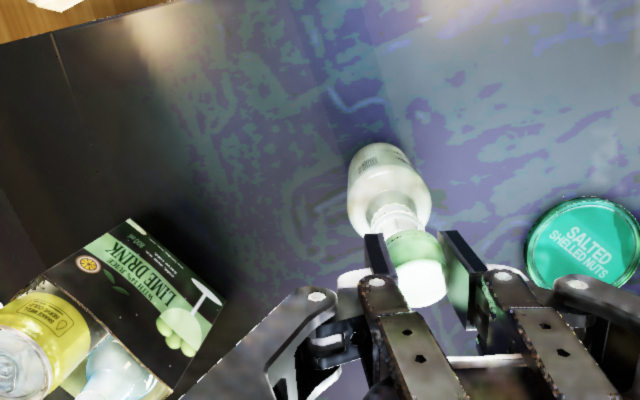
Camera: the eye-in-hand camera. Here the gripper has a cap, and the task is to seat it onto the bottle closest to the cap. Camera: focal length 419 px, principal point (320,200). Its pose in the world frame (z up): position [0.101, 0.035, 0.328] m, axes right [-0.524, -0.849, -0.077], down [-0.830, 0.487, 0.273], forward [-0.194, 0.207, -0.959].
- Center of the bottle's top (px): (401,251)
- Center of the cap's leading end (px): (409,254)
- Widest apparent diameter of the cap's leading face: 62 px
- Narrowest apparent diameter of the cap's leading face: 48 px
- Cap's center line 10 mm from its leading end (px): (414,269)
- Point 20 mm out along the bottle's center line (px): (407,272)
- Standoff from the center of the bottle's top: 3.9 mm
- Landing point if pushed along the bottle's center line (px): (408,250)
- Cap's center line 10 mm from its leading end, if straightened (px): (412,264)
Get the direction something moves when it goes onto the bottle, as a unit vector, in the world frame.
[0.00, 0.00, -1.00]
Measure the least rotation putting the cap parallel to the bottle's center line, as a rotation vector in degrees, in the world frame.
[4, 14, 0]
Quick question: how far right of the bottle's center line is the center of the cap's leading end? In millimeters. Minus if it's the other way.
2.8
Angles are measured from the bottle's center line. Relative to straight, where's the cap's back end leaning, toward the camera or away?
It's leaning away from the camera.
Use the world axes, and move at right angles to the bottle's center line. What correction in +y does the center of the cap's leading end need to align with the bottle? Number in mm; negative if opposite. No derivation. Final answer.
2.7
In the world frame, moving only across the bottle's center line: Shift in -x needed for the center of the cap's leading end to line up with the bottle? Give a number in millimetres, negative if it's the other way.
-0.8
